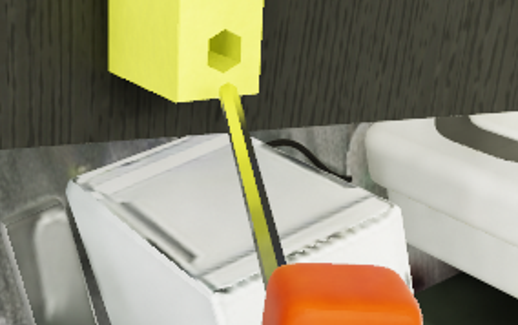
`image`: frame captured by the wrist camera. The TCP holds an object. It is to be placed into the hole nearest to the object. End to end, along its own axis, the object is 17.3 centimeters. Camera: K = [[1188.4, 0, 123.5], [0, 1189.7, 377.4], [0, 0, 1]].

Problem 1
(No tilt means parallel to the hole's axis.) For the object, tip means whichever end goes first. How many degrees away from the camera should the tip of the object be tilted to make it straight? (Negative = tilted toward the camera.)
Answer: -22°
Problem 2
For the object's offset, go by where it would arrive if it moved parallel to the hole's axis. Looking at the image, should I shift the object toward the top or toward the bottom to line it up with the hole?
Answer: Shift it toward the top of the image.
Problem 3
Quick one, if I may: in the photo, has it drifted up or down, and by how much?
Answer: Down, 8.2 mm
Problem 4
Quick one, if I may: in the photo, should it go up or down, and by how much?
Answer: Up, 8.2 mm
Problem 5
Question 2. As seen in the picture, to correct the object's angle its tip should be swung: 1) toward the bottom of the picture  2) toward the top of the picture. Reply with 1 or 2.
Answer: 1
